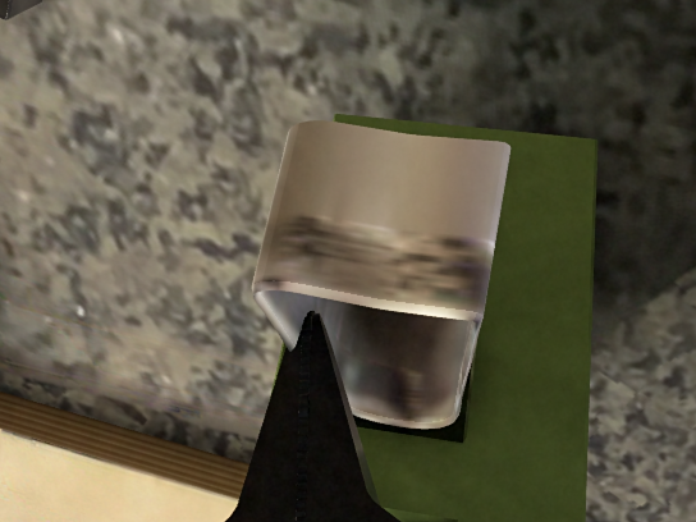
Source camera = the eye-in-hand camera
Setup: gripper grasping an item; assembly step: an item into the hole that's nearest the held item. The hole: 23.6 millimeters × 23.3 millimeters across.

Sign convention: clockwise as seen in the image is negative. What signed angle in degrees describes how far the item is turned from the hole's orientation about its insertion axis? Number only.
-3

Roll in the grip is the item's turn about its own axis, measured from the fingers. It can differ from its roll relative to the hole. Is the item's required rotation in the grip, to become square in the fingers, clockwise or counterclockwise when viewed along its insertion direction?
Counterclockwise

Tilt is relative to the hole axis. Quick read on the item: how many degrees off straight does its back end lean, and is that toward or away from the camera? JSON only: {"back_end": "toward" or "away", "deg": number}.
{"back_end": "toward", "deg": 16}

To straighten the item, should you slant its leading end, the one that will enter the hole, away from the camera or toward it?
toward

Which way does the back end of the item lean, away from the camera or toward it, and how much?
Toward the camera, 16 degrees.

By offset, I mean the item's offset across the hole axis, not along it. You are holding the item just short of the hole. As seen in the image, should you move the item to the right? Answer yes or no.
No

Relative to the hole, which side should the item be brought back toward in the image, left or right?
Left

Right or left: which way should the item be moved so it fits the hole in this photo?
left

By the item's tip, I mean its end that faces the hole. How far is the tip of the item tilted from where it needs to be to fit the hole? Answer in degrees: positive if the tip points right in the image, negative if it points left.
+4°

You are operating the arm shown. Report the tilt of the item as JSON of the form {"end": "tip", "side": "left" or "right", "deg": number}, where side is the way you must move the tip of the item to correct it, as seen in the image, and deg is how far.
{"end": "tip", "side": "left", "deg": 4}

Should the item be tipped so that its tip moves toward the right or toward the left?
Its tip should move toward the left.

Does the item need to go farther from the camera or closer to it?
Farther from the camera, by 4 mm.

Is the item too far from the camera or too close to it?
Too close to the camera, by 4 mm.

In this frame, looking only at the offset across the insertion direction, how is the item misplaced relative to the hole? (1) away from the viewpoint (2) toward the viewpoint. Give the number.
2
